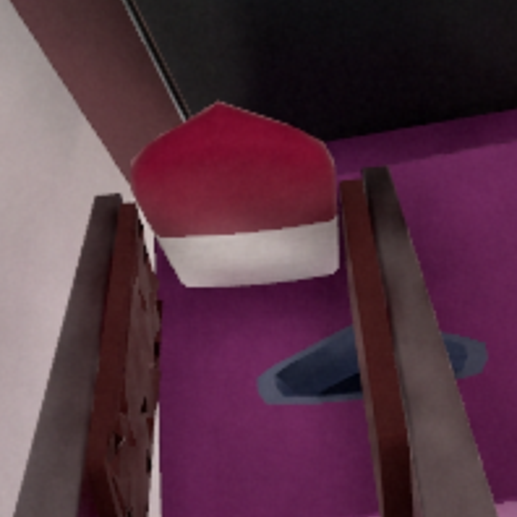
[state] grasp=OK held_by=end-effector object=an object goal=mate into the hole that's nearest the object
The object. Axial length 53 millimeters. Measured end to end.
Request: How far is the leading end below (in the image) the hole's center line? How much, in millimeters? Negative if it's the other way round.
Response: -13.5
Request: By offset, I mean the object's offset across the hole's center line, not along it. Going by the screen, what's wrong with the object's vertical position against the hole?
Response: It's high
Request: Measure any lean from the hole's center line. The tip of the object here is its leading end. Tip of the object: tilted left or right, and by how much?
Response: Left by 12°
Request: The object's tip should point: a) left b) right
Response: b
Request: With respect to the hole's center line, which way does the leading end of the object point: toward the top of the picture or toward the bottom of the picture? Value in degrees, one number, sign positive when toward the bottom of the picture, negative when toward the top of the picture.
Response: -3
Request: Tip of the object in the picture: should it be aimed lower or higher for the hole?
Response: lower
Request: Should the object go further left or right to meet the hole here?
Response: right
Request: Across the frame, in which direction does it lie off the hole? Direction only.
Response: left
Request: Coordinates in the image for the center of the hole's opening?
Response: (367, 357)
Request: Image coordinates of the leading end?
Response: (259, 269)
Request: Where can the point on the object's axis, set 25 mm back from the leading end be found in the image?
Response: (243, 211)
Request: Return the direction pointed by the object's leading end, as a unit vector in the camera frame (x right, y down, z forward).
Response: [0.11, 0.44, 0.89]
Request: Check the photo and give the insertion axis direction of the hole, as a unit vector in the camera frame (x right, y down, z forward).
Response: [0.32, 0.46, 0.83]
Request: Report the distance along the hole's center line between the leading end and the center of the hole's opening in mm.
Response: 5.7 mm
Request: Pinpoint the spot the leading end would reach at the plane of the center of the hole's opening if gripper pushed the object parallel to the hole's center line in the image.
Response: (270, 281)
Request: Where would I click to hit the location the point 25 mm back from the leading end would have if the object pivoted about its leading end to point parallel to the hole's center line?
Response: (203, 206)
